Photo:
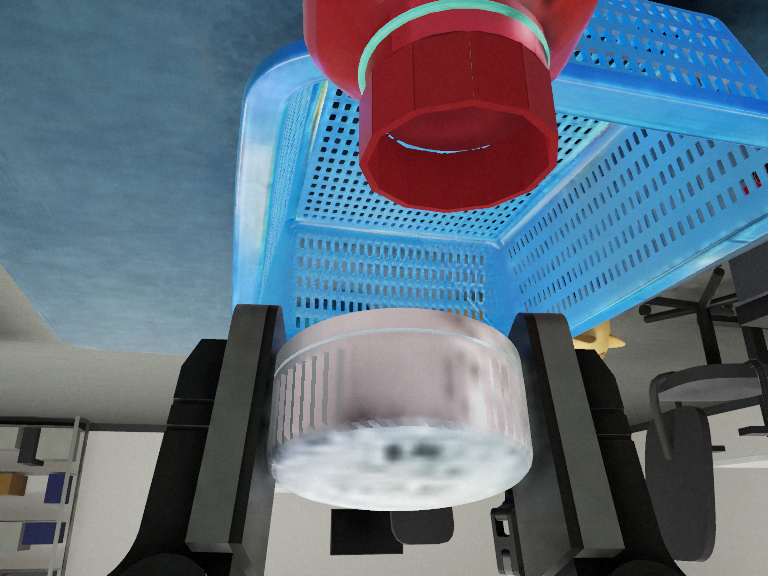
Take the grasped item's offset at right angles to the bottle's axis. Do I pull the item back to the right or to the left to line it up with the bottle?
right
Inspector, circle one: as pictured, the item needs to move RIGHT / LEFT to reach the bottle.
Right
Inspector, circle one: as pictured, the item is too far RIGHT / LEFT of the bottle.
Left
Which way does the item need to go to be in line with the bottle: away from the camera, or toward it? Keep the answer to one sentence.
It needs to go toward the camera.
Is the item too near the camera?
No
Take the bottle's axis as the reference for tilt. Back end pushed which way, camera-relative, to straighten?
Away from the camera.
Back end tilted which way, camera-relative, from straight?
Toward the camera.
